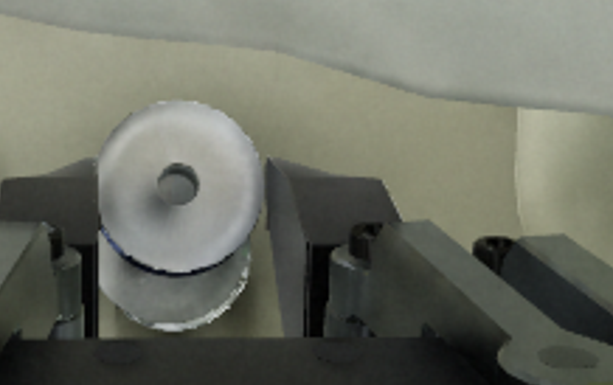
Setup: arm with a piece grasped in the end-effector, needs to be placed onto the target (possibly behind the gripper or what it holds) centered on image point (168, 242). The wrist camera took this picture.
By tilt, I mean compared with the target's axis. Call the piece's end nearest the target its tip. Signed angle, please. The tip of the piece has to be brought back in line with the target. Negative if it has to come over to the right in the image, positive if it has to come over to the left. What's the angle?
-6°
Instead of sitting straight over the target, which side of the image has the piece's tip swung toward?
Left
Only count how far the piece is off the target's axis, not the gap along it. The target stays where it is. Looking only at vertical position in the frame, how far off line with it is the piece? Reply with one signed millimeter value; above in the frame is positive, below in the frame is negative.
+7 mm
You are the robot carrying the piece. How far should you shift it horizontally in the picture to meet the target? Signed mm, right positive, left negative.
-1 mm
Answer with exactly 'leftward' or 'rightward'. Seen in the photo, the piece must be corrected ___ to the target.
leftward
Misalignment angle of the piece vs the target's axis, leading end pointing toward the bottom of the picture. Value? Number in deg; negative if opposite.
-2
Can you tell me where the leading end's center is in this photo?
(175,194)
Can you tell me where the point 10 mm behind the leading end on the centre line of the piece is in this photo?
(178,185)
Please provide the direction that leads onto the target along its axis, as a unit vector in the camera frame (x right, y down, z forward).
[0.08, 0.25, 0.96]
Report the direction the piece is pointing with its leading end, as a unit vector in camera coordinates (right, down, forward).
[-0.02, 0.22, 0.98]
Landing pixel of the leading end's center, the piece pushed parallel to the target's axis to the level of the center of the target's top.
(176,199)
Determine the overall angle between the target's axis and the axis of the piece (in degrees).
6
